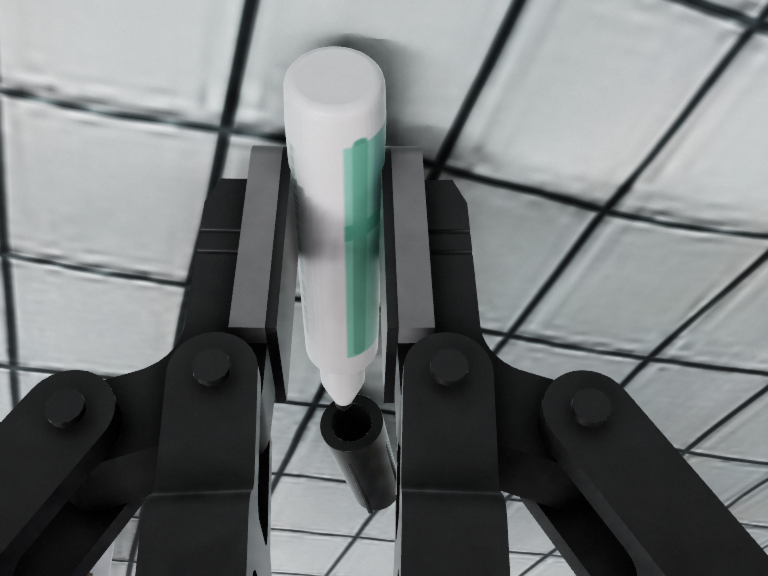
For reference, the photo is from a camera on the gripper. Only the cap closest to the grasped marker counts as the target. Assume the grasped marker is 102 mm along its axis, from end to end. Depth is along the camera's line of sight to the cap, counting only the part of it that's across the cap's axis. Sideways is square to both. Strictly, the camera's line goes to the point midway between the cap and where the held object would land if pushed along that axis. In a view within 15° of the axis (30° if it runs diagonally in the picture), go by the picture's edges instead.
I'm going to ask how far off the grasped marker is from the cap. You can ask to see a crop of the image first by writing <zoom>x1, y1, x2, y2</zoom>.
<zoom>280, 340, 400, 460</zoom>
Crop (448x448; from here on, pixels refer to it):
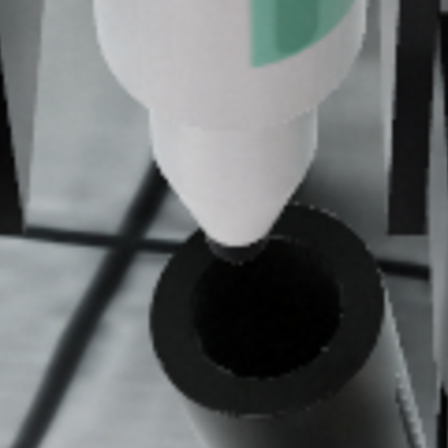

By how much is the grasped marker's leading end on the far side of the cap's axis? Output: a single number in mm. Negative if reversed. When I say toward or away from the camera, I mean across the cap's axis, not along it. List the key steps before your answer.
Leading end at (237, 235), cap at (265, 306)
Gap along the axis ≈ 9.9 mm
Pushed straight in, it lands at (264, 305)
Its miss has a component of 1.5 px farther from the camera
Scale that way ≈ 13.36 px/mm
Offset = 1.5 / 13.36 = 0.1 mm
=> 0.1

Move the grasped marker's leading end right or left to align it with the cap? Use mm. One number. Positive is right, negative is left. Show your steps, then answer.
Leading end at (237, 235), cap at (265, 306)
Gap along the axis ≈ 9.9 mm
Pushed straight in, it lands at (264, 305)
Its miss has a component of 0.4 px left
Scale that way ≈ 15.16 px/mm
Offset = 0.4 / 15.16 = 0.0 mm
=> 0.0

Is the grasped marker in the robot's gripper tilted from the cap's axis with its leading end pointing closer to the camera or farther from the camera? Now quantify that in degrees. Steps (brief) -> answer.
Leading end at (237, 235)
20 mm back along its center line: (233, 79)
If it were straight, that would be at (175, 76)
The difference has a component of 21.1 px closer to the camera
At about 14.33 px/mm, that's 21.1 / 14.33 = 1.5 mm
Its back end leans asin(1.5 / 20) = 4° that way, so its leading end points farther from the camera
=> Farther, 4°

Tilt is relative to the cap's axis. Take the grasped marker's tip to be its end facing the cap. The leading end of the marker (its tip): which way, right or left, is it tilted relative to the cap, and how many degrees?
Left, 9°

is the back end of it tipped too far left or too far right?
right

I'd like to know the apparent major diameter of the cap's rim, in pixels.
155 px

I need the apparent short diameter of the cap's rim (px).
135 px

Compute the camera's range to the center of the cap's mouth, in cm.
22.2 cm

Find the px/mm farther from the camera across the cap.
13.4

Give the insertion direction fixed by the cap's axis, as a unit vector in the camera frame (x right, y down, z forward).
[0.15, 0.57, 0.81]

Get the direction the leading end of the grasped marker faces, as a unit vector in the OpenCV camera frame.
[-0.02, 0.56, 0.82]
